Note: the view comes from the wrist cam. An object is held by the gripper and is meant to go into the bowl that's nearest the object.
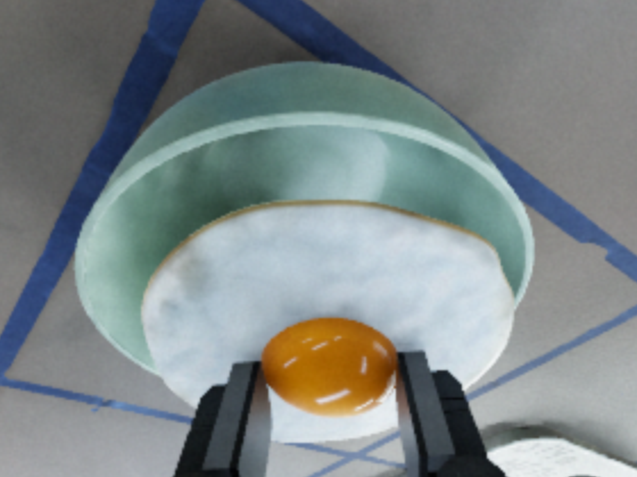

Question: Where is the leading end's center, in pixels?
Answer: (332, 340)
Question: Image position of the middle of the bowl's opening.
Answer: (312, 307)
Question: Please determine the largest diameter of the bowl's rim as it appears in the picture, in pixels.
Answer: 440 px
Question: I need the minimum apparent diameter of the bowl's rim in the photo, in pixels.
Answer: 273 px
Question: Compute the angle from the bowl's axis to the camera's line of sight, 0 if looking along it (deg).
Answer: 54°
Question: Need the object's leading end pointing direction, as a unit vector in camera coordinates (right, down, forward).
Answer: [-0.05, -0.74, 0.67]
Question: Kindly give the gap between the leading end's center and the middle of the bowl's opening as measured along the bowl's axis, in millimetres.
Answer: 11 mm
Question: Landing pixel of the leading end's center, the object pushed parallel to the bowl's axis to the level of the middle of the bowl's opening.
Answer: (329, 306)
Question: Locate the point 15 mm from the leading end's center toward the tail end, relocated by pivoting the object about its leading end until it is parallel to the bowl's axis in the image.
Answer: (336, 391)
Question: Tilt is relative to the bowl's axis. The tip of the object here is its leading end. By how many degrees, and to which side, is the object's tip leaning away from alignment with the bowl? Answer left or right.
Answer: 2 degrees, right
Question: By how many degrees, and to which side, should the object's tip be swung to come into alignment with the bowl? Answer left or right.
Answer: 2 degrees, left
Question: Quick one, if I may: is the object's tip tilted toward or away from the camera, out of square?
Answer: Away
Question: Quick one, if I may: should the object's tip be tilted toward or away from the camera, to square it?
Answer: Toward
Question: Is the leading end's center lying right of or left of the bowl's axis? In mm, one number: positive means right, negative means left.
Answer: 5
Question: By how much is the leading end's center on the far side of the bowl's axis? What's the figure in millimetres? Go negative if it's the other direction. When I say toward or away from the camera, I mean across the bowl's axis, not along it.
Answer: 0
